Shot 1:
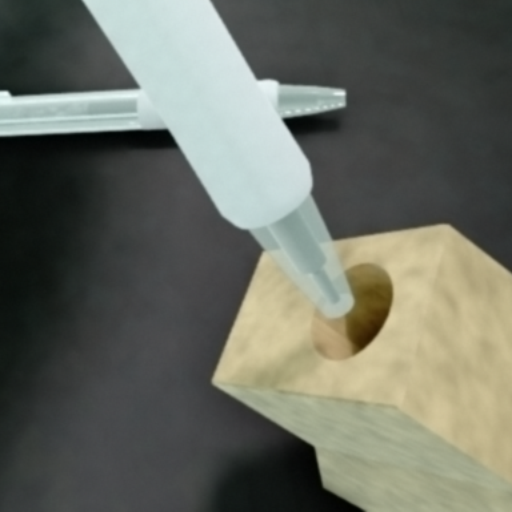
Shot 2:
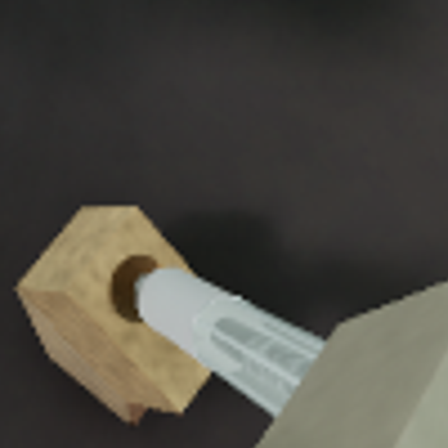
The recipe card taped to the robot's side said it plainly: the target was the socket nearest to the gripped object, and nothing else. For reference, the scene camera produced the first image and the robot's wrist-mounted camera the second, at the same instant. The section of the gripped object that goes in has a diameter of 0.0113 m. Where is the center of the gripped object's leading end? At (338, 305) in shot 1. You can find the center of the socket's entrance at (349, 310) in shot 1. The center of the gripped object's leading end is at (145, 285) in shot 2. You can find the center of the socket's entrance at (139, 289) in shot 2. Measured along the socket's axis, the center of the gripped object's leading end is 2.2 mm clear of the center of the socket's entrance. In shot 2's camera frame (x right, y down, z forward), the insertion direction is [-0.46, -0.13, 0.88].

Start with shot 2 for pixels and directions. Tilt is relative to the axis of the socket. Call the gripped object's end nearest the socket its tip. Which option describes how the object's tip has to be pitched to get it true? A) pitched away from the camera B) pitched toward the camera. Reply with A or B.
B
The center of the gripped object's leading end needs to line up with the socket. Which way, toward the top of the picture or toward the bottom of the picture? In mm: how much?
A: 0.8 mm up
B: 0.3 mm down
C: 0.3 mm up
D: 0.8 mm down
D
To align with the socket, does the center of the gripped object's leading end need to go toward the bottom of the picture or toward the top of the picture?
down
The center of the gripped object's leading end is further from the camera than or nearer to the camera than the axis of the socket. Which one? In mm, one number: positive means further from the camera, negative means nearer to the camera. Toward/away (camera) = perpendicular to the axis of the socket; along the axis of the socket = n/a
+0.1
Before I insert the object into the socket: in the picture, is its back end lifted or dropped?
Dropped
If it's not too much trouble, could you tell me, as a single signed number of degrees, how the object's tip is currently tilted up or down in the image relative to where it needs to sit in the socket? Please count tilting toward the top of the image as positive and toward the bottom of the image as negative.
+7°
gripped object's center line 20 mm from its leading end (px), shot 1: (259, 180)
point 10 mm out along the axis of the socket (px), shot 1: (291, 269)
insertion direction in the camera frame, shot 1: [0.79, 0.56, 0.25]
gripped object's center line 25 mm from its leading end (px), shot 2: (178, 305)
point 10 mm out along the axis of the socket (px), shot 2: (167, 291)
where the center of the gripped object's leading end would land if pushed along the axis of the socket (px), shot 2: (139, 285)
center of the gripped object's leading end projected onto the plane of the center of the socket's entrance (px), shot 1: (350, 314)
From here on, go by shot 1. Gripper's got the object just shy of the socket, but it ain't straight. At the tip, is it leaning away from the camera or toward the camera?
Away
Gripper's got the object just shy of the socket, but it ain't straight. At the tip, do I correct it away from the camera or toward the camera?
Toward
